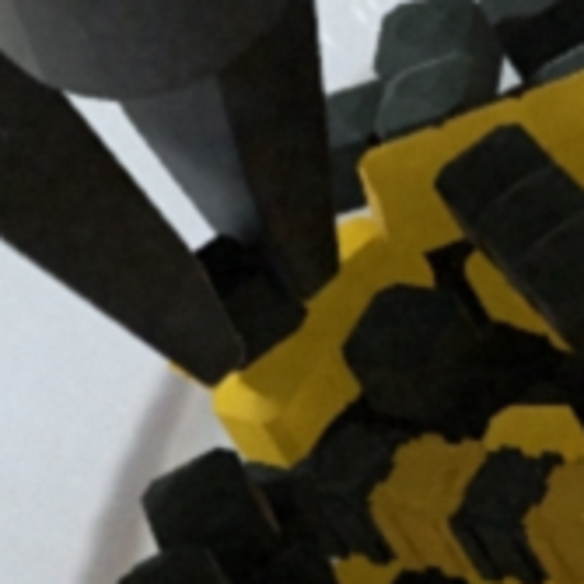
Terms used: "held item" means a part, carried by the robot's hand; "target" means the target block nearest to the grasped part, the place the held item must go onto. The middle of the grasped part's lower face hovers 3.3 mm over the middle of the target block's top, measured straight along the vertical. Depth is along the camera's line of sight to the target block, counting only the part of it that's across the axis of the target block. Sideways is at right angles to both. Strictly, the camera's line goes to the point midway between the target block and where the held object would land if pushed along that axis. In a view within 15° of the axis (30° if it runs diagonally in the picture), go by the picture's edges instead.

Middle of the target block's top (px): (304, 311)
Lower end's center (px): (253, 327)
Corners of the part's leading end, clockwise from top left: (192, 337), (279, 274), (315, 318), (227, 381)
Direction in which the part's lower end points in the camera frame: [0.45, 0.72, 0.53]
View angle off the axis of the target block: 50°
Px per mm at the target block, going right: 12.6
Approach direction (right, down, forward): [0.37, 0.67, 0.64]
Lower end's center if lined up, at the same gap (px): (287, 283)
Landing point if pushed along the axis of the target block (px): (271, 355)
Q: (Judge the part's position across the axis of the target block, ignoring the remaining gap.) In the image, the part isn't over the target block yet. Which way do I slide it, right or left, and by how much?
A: Right, 4.1 mm
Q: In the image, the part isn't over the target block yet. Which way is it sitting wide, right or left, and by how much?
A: Left, 4.1 mm
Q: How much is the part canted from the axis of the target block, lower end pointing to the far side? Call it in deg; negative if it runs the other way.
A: -8
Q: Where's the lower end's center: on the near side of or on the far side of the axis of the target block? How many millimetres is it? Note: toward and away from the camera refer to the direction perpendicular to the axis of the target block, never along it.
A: Near side, 2.4 mm
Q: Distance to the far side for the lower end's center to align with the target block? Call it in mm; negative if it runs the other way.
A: 2.4
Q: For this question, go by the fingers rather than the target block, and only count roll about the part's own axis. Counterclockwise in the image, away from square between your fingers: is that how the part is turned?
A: No
